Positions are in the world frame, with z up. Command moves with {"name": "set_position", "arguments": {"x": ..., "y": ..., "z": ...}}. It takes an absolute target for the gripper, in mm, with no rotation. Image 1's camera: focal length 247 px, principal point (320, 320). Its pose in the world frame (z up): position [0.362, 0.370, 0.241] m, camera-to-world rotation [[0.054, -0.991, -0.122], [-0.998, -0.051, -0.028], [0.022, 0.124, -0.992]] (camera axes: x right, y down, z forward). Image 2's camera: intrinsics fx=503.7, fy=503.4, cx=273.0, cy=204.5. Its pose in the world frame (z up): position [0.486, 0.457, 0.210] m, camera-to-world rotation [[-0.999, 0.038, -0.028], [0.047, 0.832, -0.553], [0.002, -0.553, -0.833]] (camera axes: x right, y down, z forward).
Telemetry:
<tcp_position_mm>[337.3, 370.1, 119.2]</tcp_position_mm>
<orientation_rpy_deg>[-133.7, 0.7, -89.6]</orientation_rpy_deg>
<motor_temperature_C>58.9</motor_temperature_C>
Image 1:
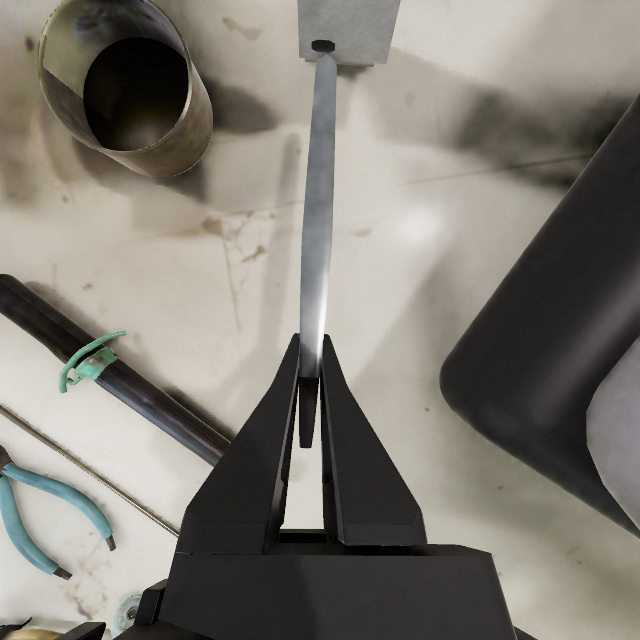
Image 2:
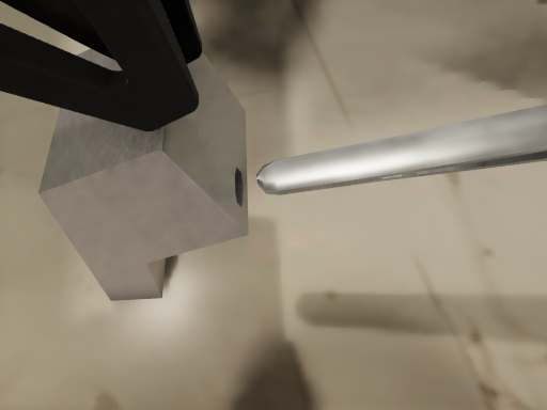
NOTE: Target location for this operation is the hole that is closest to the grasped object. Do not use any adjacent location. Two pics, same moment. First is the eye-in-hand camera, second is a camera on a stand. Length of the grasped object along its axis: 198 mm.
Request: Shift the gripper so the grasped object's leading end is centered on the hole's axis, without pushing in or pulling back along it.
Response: {"name": "set_position", "arguments": {"x": 338.4, "y": 372.4, "z": 121.5}}
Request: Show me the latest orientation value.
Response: [-133.7, 0.7, -89.6]
